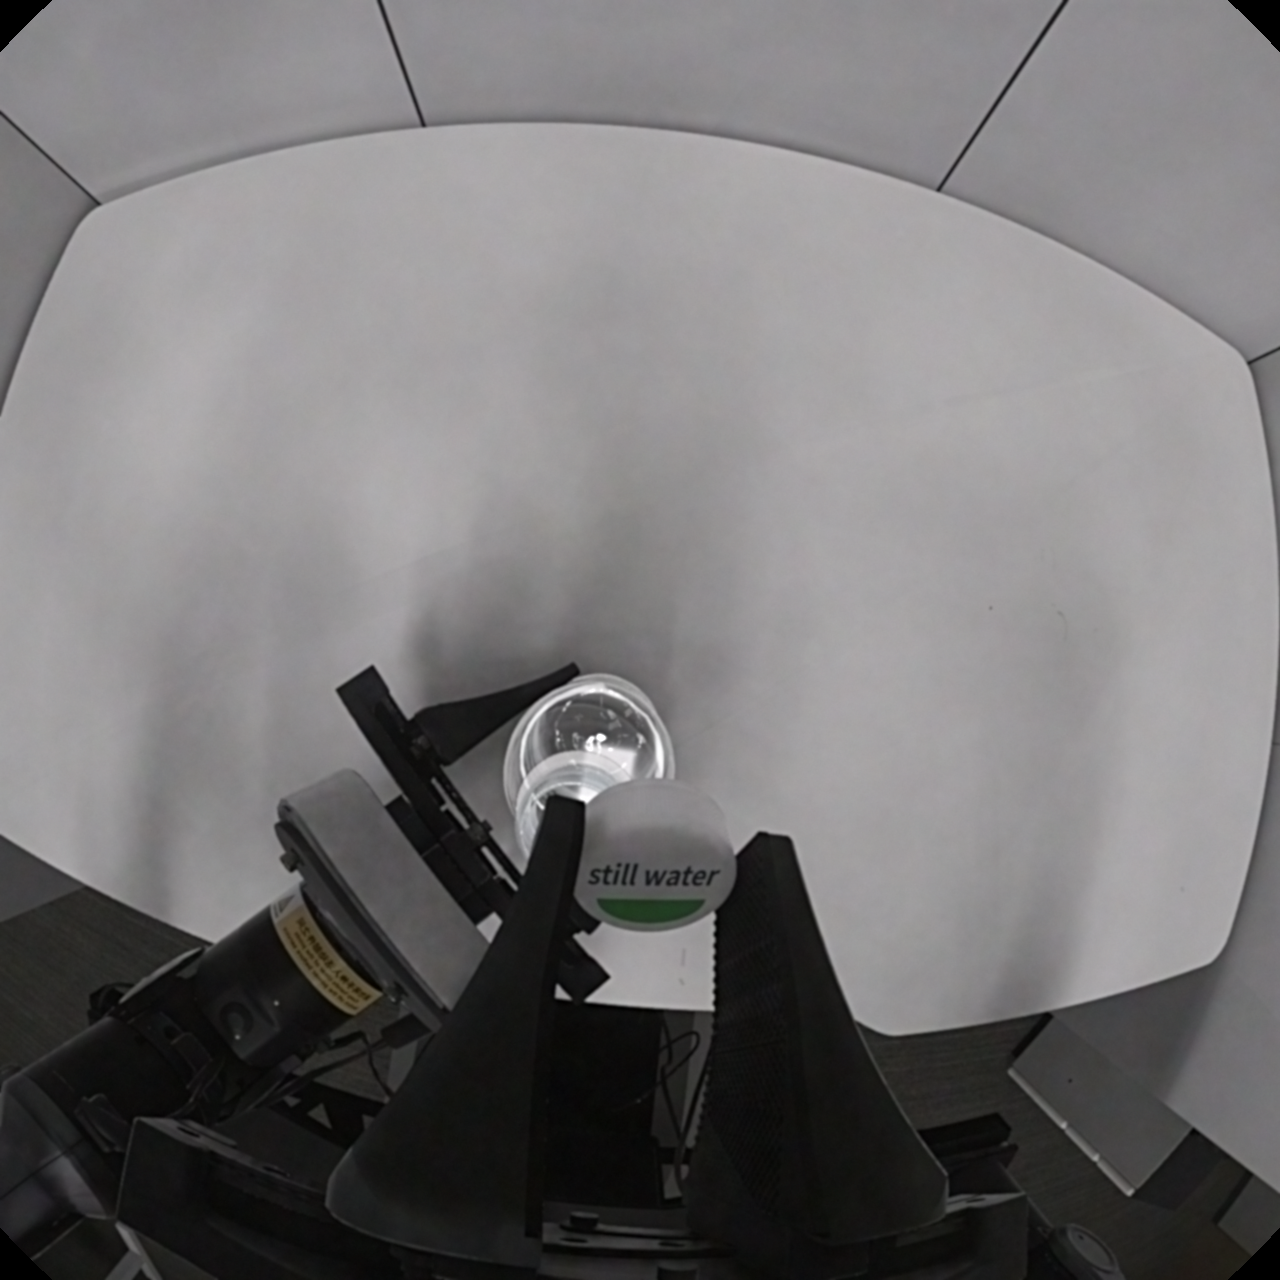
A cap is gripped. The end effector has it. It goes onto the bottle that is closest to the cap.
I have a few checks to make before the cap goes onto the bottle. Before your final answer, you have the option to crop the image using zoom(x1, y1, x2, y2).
zoom(480, 670, 880, 1070)
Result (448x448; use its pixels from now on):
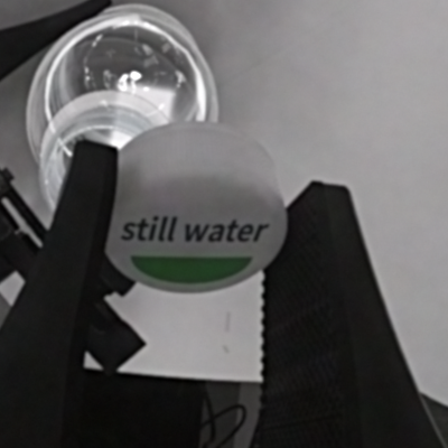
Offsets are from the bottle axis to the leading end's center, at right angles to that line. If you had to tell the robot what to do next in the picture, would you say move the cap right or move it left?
I'd say move it left.
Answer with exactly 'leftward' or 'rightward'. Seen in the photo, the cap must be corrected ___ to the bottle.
leftward
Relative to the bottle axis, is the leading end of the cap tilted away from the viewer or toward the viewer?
Toward
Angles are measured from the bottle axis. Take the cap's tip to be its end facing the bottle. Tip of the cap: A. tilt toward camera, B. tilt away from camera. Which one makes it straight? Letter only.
B
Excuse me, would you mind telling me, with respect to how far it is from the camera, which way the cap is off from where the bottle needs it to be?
Too near the camera
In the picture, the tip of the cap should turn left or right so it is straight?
right
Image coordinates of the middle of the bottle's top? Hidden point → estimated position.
(103, 183)
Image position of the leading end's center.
(190, 190)
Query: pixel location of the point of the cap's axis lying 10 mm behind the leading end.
(194, 230)
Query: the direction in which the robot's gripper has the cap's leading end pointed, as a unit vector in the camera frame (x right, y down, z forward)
[-0.04, -0.40, 0.92]
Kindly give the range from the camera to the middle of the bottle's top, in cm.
13.6 cm
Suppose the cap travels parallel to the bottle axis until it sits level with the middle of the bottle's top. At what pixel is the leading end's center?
(187, 168)
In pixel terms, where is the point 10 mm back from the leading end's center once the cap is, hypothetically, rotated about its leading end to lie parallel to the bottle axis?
(193, 208)
